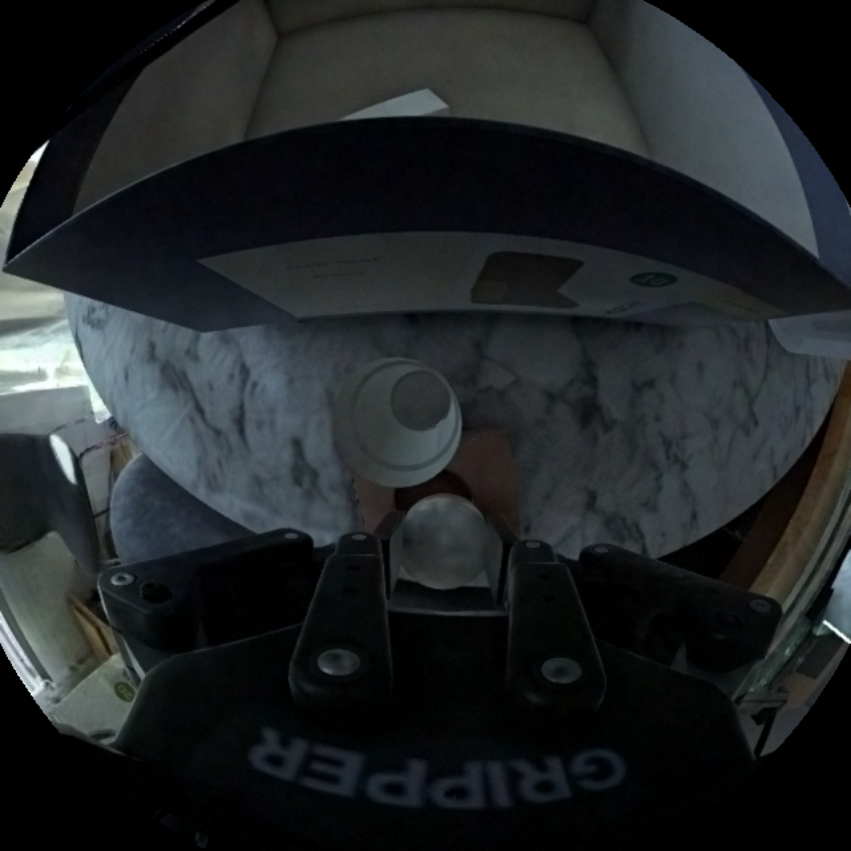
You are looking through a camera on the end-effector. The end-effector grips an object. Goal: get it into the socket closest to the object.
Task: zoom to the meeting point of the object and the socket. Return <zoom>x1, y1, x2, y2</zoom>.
<zoom>330, 420, 540, 630</zoom>
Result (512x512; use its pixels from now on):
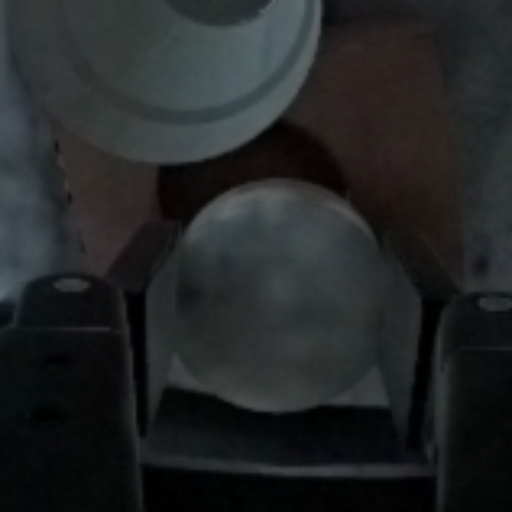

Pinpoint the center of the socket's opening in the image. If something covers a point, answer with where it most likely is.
x=248, y=209

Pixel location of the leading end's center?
x=278, y=279

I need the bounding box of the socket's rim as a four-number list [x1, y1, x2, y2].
[148, 113, 349, 296]

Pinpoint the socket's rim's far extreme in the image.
x=242, y=297

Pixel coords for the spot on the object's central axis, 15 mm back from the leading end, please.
x=277, y=310

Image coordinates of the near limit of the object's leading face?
x=286, y=178

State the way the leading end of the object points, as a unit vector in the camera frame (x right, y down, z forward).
[0.06, 0.00, 1.00]

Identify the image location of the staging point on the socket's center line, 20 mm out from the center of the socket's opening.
x=242, y=256

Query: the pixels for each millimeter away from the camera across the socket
5.0

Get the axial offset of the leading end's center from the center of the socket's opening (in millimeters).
11.6 mm

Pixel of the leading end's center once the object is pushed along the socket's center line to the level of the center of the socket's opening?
x=279, y=251

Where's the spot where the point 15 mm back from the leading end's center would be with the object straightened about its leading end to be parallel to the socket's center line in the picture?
x=277, y=322

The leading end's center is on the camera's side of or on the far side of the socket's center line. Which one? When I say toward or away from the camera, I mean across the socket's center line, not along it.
far side

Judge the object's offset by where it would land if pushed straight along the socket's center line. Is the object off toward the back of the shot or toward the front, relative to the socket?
Toward the back

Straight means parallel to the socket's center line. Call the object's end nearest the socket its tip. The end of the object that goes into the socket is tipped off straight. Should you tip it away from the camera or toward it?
toward

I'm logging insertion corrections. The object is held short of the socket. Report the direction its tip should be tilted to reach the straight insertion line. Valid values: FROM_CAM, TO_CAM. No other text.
TO_CAM
